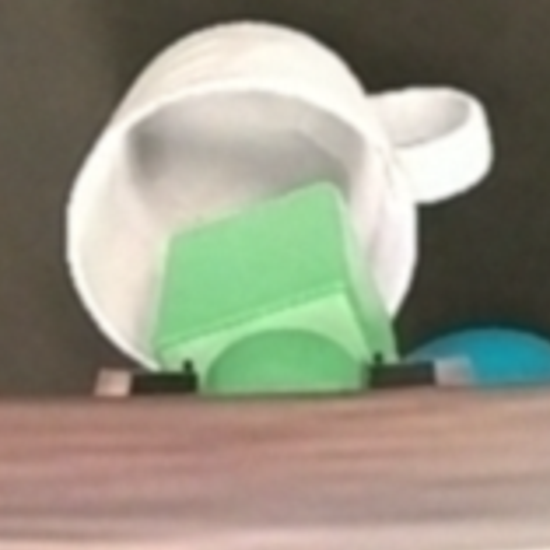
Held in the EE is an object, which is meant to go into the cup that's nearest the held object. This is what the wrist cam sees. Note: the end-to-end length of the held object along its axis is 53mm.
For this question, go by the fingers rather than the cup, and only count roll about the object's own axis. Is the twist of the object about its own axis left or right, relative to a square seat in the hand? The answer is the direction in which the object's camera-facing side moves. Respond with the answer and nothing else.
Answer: Left
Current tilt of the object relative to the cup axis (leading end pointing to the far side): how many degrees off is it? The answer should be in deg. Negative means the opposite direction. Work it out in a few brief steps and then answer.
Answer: If it were straight, the object would be seen about 30° from end-on
It's seen about 31° from end-on
Its back end leans 31 - 30 = 1° to the far side, so its leading end points to the near side
Answer: -1
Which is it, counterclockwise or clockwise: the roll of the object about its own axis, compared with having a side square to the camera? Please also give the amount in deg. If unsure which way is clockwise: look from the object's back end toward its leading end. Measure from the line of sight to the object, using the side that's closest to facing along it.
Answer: 19 deg counterclockwise
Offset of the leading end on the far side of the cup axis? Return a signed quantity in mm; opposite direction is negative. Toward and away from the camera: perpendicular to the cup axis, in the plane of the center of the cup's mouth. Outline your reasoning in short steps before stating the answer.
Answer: Leading end at x=280, y=279, cup at x=243, y=247
Gap along the axis ≈ 0.8 mm
Pushed straight in, it lands at x=280, y=277
Its miss has a component of 29.6 px to the far side
Scale that way ≈ 4.91 px/mm
Offset = 29.6 / 4.91 = 6.0 mm
Answer: 6.0
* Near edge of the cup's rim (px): x=243, y=88
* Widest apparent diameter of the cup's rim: 329 px
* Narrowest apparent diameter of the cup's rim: 294 px
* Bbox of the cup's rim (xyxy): [78, 88, 407, 384]
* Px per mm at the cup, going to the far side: 5.0
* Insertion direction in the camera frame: [-0.10, -0.39, 0.92]
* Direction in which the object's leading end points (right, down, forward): [-0.10, -0.40, 0.91]
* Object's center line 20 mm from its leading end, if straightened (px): x=282, y=341
